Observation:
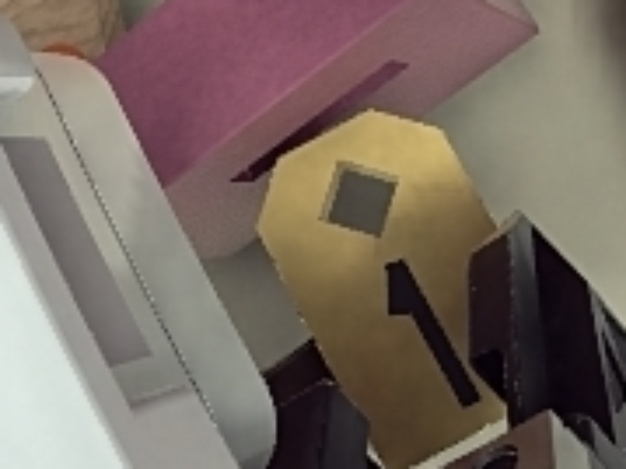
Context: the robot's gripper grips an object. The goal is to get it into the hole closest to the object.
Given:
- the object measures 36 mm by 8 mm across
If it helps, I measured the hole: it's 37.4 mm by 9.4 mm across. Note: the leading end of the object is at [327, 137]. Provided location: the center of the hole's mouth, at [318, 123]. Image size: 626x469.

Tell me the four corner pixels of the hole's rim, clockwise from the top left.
[227, 181], [391, 59], [410, 65], [253, 182]
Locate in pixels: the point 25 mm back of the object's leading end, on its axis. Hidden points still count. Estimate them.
[394, 262]
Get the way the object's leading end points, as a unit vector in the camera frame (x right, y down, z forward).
[-0.49, -0.84, 0.25]
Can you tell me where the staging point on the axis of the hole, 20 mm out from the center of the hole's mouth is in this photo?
[376, 220]
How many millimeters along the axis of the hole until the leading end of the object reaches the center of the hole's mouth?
2.9 mm
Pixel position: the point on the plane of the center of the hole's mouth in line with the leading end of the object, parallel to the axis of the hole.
[318, 124]
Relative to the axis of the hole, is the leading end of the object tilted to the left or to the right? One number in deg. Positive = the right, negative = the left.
3
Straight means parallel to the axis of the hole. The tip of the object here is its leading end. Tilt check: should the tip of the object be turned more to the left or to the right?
left
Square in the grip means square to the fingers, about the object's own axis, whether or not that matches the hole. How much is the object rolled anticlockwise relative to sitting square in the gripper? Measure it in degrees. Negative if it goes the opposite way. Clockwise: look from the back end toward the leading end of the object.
-20
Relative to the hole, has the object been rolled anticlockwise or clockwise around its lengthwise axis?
Clockwise
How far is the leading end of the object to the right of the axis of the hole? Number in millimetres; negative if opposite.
0.1
